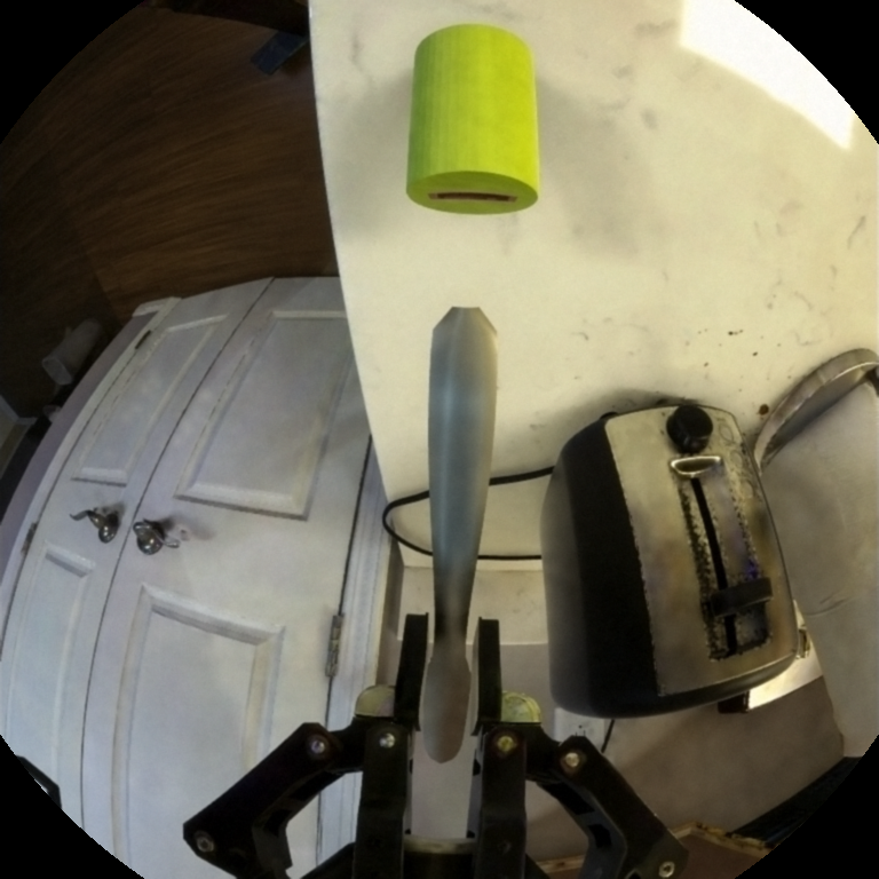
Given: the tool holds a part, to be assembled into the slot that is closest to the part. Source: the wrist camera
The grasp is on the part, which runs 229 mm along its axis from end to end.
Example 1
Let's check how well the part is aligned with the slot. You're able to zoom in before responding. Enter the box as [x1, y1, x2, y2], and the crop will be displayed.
[270, 50, 750, 530]
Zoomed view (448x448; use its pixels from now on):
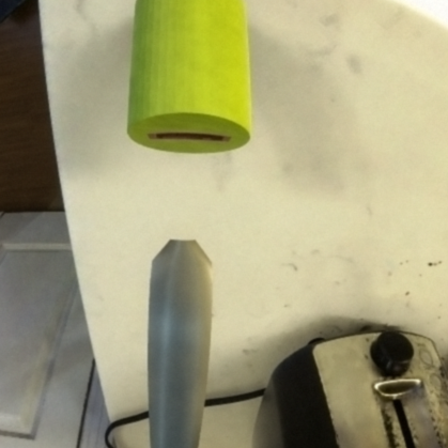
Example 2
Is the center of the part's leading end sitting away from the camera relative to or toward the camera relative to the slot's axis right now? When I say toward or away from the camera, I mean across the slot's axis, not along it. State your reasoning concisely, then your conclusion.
Leading end at (183,239), slot at (189,136)
Gap along the axis ≈ 30.3 mm
Pushed straight in, it lands at (185,133)
Its miss has a component of 2.9 px toward the camera
Scale that way ≈ 1.22 px/mm
Offset = 2.9 / 1.22 = 2.4 mm
=> toward
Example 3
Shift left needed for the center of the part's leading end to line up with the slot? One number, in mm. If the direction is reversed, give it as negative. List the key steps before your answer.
Leading end at (183,239), slot at (189,136)
Gap along the axis ≈ 30.3 mm
Pushed straight in, it lands at (185,133)
Its miss has a component of 3.3 px left
Scale that way ≈ 3.69 px/mm
Offset = 3.3 / 3.69 = 0.9 mm
=> -0.9
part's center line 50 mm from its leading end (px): (176,414)
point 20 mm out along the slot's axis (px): (187,203)
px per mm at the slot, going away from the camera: 1.2
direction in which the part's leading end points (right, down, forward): [0.02, -0.96, -0.29]
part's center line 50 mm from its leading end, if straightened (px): (175,413)
